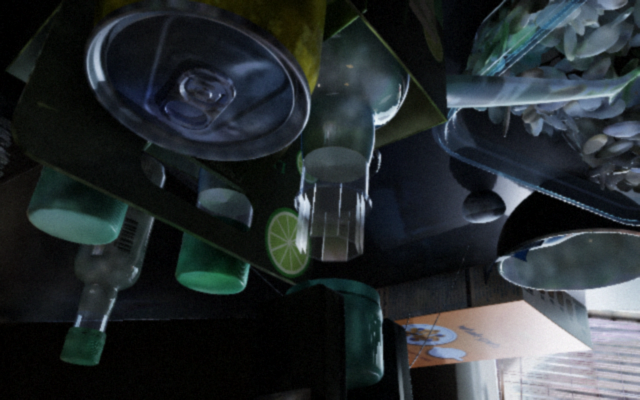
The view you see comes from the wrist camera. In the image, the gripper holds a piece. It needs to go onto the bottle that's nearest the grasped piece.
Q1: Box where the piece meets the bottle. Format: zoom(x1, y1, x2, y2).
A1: zoom(230, 160, 430, 360)
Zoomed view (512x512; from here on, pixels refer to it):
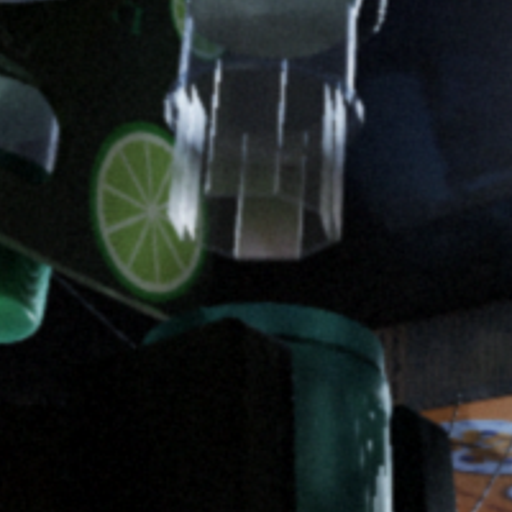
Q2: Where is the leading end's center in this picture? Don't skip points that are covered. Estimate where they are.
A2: (262, 351)
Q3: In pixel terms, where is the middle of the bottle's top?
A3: (254, 227)
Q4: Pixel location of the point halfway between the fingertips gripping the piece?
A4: (267, 392)
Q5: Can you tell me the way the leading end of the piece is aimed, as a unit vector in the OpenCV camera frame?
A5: [0.02, -0.84, 0.55]
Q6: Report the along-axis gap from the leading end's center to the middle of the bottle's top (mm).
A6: 18
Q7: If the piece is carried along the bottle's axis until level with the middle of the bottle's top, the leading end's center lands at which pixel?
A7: (272, 191)
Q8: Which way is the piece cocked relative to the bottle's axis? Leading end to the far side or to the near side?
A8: far side
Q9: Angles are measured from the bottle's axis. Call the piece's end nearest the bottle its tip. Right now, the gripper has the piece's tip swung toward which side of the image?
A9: Left
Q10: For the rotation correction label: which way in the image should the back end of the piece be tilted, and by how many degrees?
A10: Left, 3°
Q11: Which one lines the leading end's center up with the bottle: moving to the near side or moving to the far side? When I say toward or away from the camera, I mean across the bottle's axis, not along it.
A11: far side
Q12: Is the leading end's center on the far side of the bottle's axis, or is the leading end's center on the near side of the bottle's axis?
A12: near side
